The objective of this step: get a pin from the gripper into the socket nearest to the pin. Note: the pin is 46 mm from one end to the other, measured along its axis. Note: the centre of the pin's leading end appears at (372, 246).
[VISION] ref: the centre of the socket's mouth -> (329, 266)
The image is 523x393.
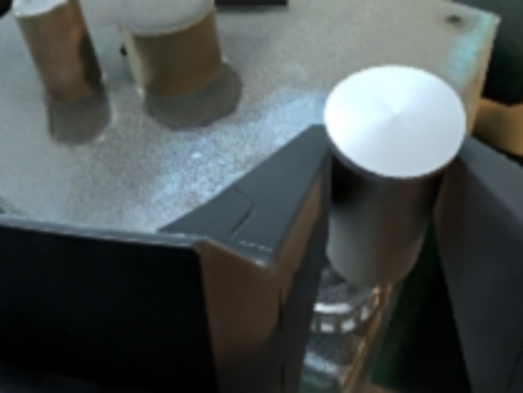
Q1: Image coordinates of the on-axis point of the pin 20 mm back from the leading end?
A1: (380, 200)
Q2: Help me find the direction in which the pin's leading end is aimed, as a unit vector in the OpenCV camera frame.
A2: [-0.03, 0.66, 0.75]
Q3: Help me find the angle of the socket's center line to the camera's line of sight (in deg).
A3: 29
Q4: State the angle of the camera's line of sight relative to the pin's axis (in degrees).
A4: 26
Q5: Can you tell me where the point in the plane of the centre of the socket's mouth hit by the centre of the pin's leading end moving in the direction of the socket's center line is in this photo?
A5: (369, 272)
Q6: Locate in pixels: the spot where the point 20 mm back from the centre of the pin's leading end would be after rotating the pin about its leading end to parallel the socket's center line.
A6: (378, 192)
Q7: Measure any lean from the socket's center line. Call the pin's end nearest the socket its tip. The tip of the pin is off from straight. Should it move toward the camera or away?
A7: toward
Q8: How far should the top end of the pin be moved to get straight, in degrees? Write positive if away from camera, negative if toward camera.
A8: +5°
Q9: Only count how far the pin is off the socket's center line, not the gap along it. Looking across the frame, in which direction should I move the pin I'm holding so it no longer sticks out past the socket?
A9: To the left.
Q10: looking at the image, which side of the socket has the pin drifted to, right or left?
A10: right
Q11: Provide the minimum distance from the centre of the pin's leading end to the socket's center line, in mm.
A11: 9
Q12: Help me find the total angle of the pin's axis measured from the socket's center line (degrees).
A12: 5
